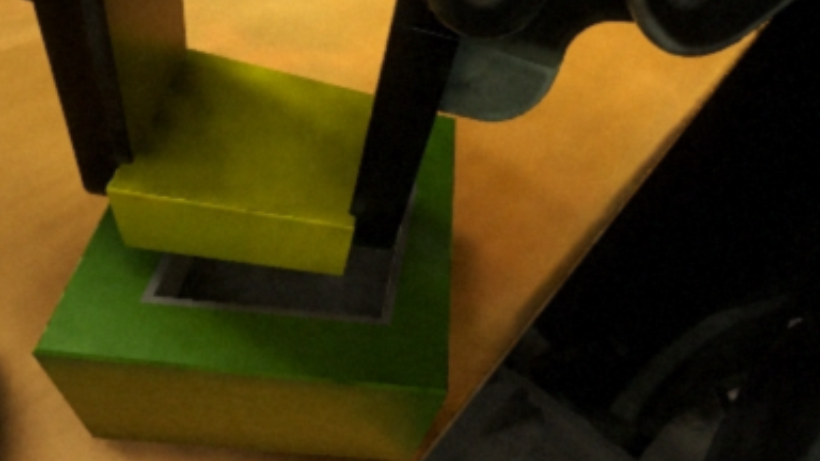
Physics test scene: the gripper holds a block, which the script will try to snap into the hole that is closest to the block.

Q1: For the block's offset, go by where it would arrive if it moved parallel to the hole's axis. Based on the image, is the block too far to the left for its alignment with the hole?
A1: Yes

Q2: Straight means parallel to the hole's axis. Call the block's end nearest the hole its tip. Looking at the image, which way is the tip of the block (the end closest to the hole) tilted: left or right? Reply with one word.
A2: left

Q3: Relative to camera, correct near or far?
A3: Near

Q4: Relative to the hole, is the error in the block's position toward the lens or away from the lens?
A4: Away from the lens

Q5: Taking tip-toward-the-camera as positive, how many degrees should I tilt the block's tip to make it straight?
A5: 5 degrees
